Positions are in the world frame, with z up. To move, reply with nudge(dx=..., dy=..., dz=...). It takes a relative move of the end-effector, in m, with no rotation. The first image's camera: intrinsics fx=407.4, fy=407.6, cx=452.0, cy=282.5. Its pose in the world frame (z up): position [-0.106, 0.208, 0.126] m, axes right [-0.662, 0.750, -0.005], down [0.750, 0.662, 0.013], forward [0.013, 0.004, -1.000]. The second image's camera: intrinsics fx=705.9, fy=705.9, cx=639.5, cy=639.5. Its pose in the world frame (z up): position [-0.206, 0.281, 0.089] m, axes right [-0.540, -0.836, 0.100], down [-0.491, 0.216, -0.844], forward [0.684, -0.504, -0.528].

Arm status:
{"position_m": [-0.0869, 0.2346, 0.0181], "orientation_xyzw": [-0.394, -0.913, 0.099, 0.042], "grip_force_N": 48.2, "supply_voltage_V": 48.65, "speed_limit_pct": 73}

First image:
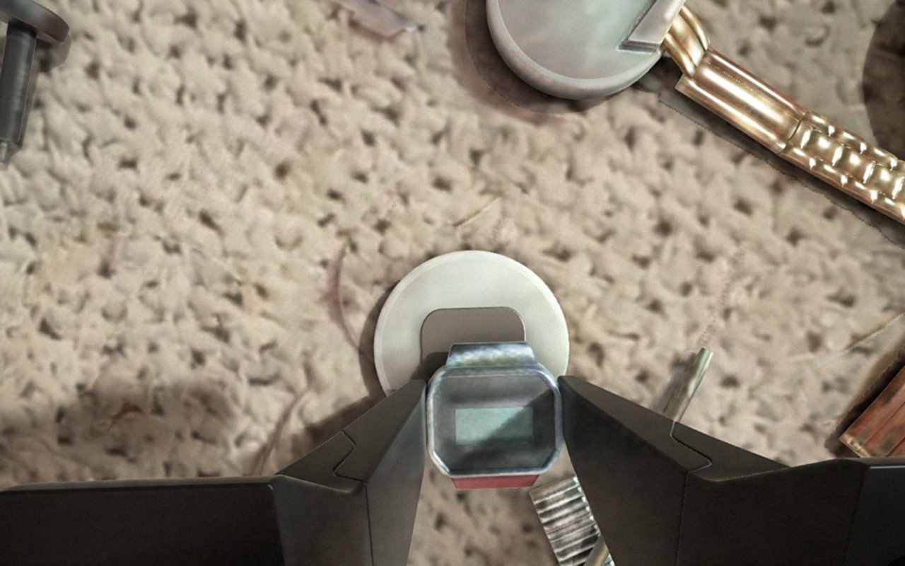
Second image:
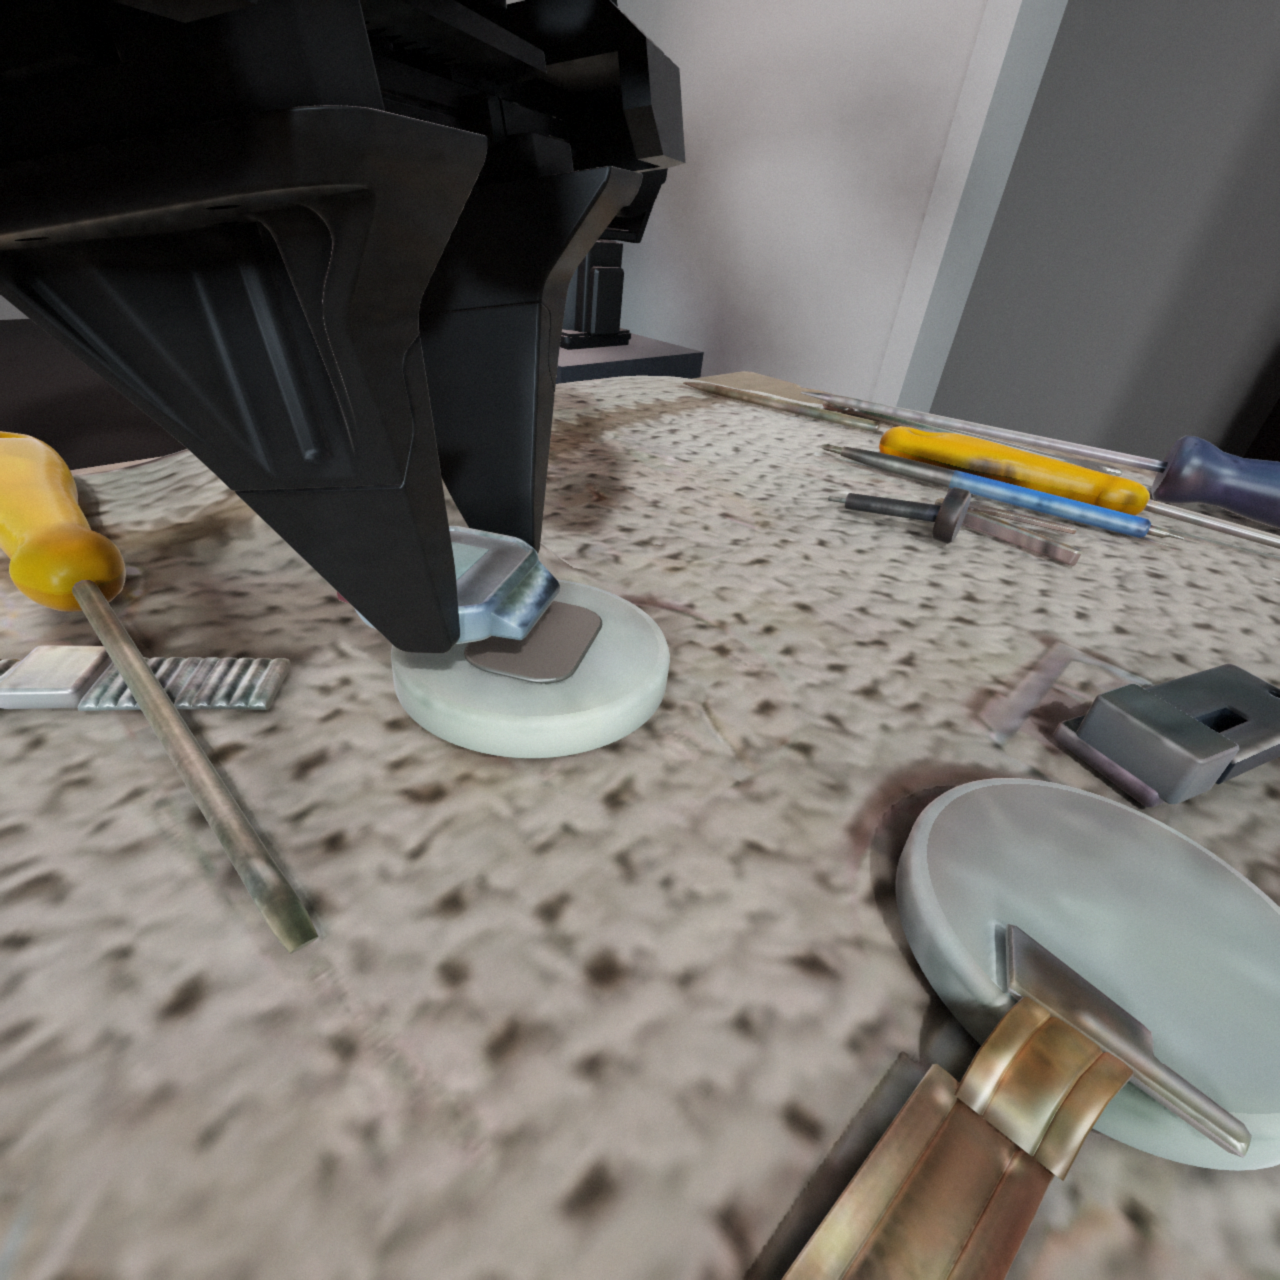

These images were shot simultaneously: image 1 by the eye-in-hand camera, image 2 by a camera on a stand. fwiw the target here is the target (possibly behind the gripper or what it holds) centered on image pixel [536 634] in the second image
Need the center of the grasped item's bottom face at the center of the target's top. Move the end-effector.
nudge(dx=-0.0093, dy=-0.0141, dz=-0.0070)
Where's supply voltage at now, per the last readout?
48.65 V
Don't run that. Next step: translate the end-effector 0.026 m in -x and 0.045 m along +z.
nudge(dx=-0.0260, dy=0.0000, dz=0.0450)
